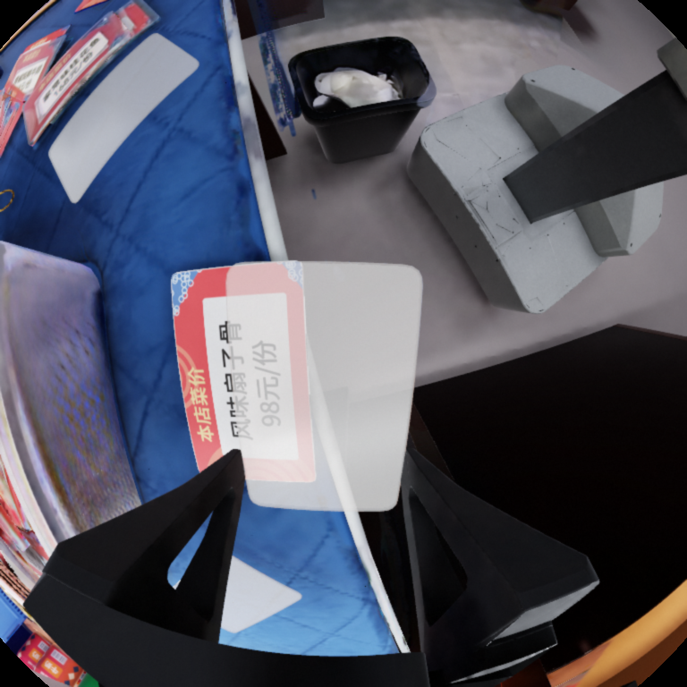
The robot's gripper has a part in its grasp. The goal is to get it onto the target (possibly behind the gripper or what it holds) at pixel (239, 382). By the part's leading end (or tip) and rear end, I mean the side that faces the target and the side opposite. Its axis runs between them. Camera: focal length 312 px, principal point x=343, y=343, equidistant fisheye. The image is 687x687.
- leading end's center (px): x=321, y=408
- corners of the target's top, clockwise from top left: x=169, y=272, x=304, y=258, x=317, y=483, x=198, y=475
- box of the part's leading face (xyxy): [226, 262, 422, 508]
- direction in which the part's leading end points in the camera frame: [0.00, -0.26, 0.96]
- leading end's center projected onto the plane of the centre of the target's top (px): x=324, y=396
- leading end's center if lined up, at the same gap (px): x=227, y=392
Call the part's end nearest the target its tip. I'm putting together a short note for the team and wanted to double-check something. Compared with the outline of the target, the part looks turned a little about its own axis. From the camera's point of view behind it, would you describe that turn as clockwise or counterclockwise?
Clockwise
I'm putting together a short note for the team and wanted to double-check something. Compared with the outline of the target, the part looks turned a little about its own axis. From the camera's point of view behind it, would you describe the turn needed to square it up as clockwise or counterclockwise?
Counterclockwise
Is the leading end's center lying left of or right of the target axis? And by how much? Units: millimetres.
right, 32.9 mm
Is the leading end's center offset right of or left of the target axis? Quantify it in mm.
right, 32.9 mm
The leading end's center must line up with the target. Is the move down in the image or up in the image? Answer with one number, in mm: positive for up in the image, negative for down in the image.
4.3
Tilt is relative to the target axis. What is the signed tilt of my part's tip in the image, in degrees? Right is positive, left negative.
-2°
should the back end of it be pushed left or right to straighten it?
left
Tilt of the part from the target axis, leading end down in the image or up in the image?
up
